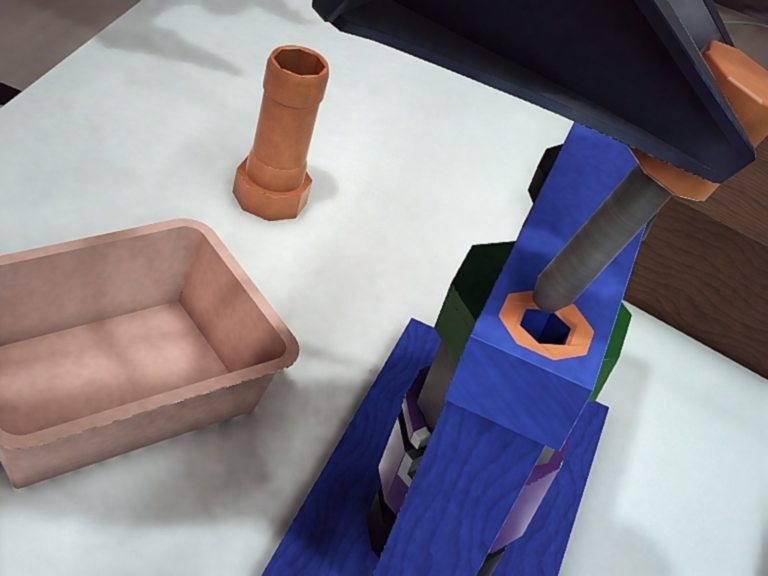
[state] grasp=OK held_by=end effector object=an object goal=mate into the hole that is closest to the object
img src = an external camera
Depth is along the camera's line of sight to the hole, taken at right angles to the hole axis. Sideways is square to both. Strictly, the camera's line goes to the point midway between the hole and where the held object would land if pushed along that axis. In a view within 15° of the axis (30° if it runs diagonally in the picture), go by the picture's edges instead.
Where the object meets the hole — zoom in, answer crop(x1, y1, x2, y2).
crop(440, 150, 670, 380)
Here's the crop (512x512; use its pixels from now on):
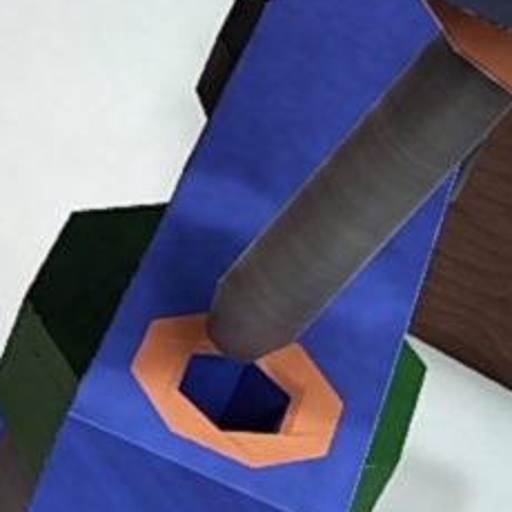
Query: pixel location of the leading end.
[229, 341]
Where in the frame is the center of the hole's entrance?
[237, 386]
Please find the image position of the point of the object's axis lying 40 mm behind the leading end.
[473, 70]
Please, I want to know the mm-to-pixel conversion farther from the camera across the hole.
5.9
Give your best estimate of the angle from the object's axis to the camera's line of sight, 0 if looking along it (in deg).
60 degrees
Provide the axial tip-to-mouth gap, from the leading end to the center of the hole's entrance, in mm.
3.8 mm
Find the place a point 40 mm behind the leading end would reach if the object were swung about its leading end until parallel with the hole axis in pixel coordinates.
[371, 36]
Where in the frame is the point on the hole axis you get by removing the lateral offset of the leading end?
[249, 361]
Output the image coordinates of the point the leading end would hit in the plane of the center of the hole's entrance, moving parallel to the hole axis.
[217, 367]
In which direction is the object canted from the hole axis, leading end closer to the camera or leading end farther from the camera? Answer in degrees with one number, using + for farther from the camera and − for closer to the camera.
-7
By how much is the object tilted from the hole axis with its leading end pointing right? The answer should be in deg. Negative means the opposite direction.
-15
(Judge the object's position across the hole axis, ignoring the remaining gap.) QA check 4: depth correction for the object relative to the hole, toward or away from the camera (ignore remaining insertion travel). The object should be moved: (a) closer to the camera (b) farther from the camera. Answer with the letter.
a
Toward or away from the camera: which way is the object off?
Away from the camera
